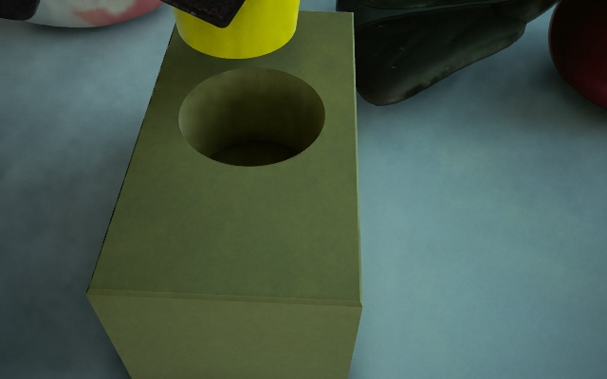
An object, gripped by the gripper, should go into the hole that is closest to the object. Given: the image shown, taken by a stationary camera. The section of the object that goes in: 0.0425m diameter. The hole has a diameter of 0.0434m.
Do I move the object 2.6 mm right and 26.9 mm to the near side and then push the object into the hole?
Yes. It's already straight, so go ahead.
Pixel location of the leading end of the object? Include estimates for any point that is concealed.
[237, 23]
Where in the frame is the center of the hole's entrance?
[252, 112]
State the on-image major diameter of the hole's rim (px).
146
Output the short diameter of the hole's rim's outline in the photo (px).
98
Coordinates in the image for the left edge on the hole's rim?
[178, 117]
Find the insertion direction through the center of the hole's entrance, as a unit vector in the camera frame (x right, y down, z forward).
[-0.02, 0.65, 0.76]
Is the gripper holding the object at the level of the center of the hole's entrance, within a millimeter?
No
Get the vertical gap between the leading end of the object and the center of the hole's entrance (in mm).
13.2
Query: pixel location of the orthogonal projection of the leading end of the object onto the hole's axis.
[250, 77]
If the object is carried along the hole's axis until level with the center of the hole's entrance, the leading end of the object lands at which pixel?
[240, 58]
